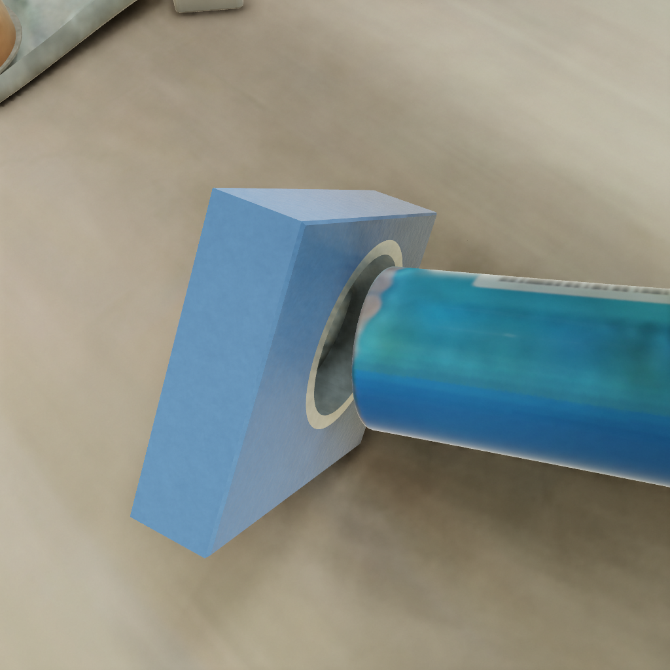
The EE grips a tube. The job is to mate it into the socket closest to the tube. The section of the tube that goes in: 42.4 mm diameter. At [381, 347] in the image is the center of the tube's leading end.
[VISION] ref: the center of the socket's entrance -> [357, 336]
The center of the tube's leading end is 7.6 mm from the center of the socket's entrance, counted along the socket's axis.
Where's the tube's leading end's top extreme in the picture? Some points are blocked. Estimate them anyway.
[394, 267]

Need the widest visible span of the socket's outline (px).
172 px

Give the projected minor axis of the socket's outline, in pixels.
51 px

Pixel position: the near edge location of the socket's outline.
[331, 325]

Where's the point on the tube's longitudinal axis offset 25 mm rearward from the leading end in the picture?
[476, 360]

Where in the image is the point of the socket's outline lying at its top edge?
[390, 256]

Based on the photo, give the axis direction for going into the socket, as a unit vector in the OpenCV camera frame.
[-0.87, -0.37, 0.32]

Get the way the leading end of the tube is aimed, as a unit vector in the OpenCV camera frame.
[-0.91, -0.12, 0.39]

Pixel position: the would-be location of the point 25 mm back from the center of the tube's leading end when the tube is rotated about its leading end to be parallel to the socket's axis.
[471, 385]

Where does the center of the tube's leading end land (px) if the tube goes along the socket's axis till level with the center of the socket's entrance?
[355, 336]

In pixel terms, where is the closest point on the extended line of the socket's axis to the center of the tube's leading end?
[383, 346]

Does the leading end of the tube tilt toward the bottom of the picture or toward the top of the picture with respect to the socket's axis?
down

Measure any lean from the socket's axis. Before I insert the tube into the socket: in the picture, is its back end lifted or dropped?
Lifted

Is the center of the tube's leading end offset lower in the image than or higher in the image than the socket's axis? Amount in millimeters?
lower, 0.4 mm

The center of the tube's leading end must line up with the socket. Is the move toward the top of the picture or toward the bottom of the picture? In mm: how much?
up, 0.4 mm

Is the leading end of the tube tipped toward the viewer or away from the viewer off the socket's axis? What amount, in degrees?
away, 5°

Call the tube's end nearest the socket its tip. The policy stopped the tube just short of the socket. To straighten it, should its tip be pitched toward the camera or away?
Its tip should be pitched toward the camera.

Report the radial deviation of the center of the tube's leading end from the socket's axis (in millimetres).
1.2 mm
